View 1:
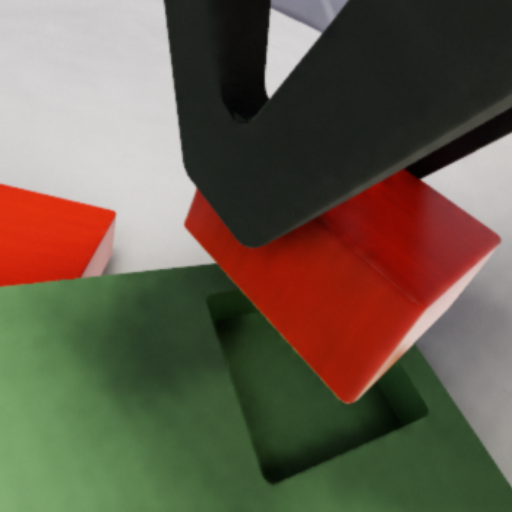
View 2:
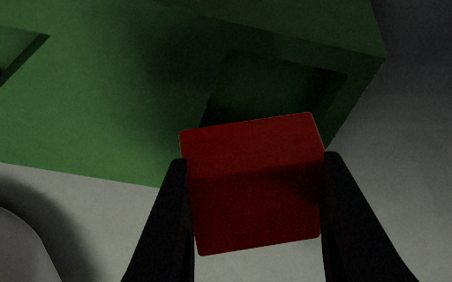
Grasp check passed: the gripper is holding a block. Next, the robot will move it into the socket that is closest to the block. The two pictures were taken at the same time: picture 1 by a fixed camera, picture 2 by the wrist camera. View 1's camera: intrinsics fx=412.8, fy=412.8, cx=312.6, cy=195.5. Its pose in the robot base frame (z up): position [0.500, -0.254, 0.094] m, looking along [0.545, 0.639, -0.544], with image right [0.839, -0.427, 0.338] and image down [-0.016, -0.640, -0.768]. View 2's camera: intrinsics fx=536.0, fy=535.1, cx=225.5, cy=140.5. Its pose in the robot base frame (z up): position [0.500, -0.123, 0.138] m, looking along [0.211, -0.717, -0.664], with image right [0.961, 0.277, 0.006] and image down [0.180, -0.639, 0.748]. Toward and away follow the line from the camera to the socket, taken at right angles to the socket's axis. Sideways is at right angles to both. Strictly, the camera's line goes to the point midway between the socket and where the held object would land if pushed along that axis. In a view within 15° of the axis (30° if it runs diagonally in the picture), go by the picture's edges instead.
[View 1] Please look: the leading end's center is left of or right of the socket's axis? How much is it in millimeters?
left, 5.3 mm
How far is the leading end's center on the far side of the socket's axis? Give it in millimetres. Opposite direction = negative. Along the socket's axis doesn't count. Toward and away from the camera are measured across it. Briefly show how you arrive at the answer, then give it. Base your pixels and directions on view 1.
View 1: leading end at (325, 270), socket at (315, 353)
View 2: leading end at (247, 163), socket at (268, 105)
Let g be the gap along the axis, d the offset away from view 1's camera, and s the offset to the right in view 1
s ≈ -5.3 mm
In view 1 it looks 10.5 mm out along the axis: 0.63 g + 0.78 d + 0.04 s = 10.5
In view 2 it looks 14.1 mm out along the axis: 0.71 g - 0.19 d + 0.68 s = 14.1
Solving: g = 23.5 mm, d = -5.3 mm
So: -5.3
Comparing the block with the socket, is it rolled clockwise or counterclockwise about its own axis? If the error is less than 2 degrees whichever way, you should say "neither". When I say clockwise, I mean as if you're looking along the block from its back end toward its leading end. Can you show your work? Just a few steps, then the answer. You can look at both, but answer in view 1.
Across its leading end, its midline runs from (258, 208) to (408, 349)
Matched to the socket, that would run from (283, 206) to (385, 361)
So it's rolled about 20° counterclockwise
So: counterclockwise
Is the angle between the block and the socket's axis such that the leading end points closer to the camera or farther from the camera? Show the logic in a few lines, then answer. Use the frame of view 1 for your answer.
If it were straight, the block would be seen about 49° from end-on
It's seen about 56° from end-on
Its back end leans 56 - 49 = 7° farther from the camera, so its leading end points closer to the camera
So: closer
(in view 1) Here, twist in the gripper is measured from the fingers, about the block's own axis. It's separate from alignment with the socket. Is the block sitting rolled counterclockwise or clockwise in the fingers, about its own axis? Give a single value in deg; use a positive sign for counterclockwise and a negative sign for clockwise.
1
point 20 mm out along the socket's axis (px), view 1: (357, 284)
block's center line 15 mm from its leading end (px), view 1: (373, 190)
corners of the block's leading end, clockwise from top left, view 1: (177, 224), (314, 196), (448, 309), (346, 412)
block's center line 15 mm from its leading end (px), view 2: (258, 211)
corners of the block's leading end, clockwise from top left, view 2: (177, 129), (312, 109), (305, 191), (192, 209)
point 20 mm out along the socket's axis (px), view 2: (273, 159)
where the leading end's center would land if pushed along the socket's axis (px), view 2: (244, 98)
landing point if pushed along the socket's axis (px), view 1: (279, 358)
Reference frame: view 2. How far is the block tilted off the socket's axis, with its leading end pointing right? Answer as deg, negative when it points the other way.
-8
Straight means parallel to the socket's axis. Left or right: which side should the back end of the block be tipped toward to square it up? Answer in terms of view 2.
Left
